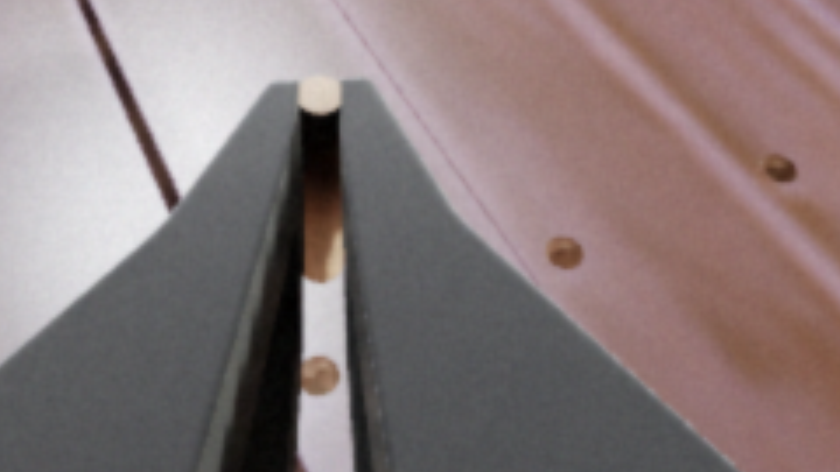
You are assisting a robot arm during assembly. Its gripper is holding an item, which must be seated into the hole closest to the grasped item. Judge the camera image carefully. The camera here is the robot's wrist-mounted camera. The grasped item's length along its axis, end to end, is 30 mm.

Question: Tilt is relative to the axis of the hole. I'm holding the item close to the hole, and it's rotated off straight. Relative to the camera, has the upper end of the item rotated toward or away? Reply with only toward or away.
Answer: toward
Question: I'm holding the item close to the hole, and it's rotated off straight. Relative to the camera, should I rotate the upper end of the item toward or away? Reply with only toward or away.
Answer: away
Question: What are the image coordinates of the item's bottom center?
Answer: (320, 264)
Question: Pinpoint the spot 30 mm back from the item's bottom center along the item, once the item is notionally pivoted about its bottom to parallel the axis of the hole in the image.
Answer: (326, 78)
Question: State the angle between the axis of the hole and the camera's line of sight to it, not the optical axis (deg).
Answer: 30.6°
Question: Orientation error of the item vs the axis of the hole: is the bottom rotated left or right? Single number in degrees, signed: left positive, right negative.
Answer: -1.0
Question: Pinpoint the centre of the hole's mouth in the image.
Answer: (318, 375)
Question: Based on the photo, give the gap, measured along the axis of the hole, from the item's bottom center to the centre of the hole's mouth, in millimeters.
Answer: 22 mm
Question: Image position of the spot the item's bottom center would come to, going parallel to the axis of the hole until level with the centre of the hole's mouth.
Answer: (317, 371)
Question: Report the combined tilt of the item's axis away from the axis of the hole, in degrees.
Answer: 4.2°
